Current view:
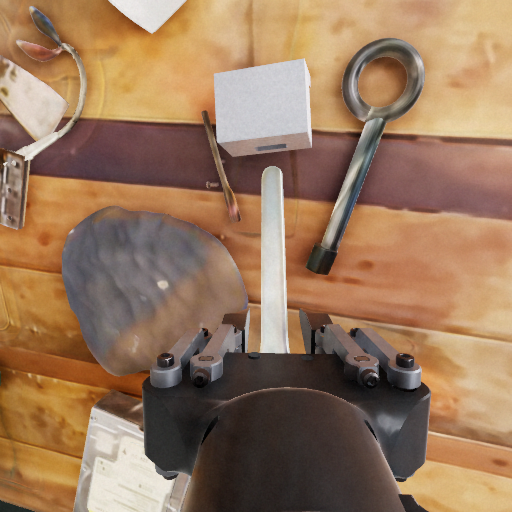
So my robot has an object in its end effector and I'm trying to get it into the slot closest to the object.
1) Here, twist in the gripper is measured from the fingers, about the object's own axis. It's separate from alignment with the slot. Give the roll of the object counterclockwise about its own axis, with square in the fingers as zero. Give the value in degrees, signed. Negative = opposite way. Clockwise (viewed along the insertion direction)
+26

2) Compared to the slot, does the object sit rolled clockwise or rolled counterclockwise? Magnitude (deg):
counterclockwise, 15 degrees
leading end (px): (271, 166)
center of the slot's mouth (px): (270, 147)
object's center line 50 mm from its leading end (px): (273, 244)
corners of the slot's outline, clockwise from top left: (253, 147), (285, 143), (287, 147), (256, 151)
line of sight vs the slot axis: 73 degrees
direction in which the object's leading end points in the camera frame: [-0.02, -1.00, 0.02]
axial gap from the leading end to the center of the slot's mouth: 12 mm
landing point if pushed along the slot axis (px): (270, 147)
